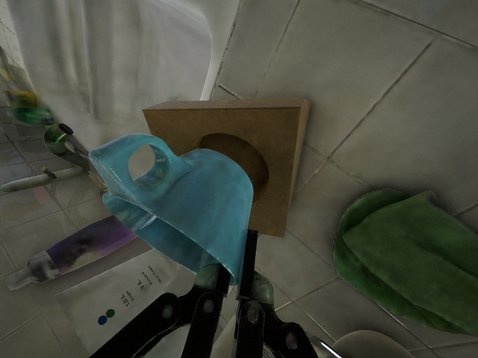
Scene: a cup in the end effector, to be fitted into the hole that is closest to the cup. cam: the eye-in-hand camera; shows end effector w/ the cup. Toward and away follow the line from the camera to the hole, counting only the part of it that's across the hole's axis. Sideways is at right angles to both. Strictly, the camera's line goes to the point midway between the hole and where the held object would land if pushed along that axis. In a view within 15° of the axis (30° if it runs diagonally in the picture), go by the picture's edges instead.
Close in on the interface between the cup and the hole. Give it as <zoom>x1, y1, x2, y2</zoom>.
<zoom>100, 80, 300, 280</zoom>
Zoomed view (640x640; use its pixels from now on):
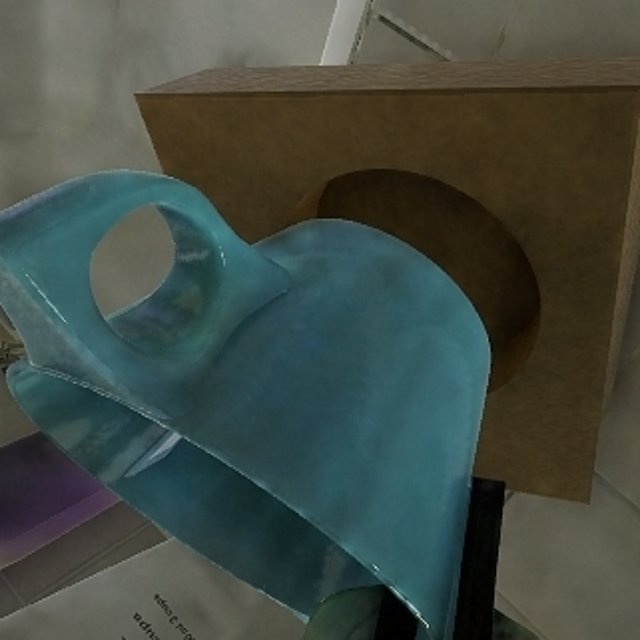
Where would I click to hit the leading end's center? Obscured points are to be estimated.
[379, 319]
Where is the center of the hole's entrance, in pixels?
[402, 303]
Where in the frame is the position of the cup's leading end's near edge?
[419, 246]
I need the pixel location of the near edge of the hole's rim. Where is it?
[469, 195]
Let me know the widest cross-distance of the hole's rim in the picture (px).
278 px
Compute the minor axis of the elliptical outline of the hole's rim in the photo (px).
217 px
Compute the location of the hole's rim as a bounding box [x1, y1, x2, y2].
[277, 168, 541, 404]
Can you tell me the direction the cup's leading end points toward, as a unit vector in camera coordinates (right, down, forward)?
[0.42, -0.66, 0.62]
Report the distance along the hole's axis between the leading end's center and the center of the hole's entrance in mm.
12.2 mm
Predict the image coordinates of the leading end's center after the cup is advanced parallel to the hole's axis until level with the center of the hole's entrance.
[394, 296]
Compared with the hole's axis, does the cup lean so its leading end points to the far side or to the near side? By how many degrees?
near side, 13.7 deg
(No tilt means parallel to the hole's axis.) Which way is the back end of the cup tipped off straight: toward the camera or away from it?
The back end is tipped away from the camera.
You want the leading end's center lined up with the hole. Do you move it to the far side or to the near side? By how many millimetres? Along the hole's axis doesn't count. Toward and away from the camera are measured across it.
far side, 0.6 mm
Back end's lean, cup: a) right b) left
b
